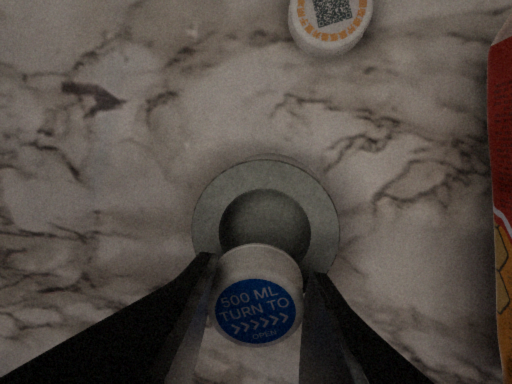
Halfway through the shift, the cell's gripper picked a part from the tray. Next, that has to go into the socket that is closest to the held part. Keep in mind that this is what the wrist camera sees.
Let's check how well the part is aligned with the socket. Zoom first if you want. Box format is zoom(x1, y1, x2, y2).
zoom(140, 134, 390, 384)
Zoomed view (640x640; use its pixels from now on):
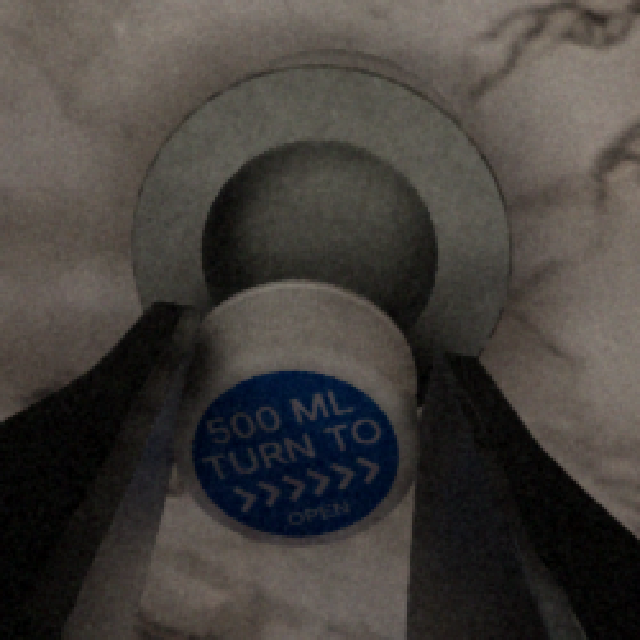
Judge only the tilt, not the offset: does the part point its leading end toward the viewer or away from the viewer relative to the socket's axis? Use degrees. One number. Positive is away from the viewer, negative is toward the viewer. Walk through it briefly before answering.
If it were straight, the part would be seen about 25° from end-on
It's seen about 36° from end-on
Its back end leans 36 - 25 = 11° away from the viewer, so its leading end points toward the viewer
So: -11
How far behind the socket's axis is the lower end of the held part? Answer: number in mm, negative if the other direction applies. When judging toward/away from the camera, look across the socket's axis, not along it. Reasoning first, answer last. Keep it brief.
Leading end at (298, 380), socket at (318, 256)
Gap along the axis ≈ 5.1 mm
Pushed straight in, it lands at (301, 364)
Its miss has a component of 109.0 px away from the viewer
Scale that way ≈ 6.91 px/mm
Offset = 109.0 / 6.91 = 15.8 mm
So: 15.8
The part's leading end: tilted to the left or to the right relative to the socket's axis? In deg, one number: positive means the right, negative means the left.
-6
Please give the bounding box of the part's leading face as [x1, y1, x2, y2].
[182, 278, 415, 472]
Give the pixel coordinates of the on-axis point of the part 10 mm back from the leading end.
(296, 429)
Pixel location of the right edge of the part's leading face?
(413, 399)
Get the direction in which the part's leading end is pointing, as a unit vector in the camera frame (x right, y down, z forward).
[0.03, -0.37, 0.93]
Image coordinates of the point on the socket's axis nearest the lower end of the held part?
(315, 267)
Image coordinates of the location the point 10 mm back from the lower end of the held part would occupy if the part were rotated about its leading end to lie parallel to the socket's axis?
(291, 414)
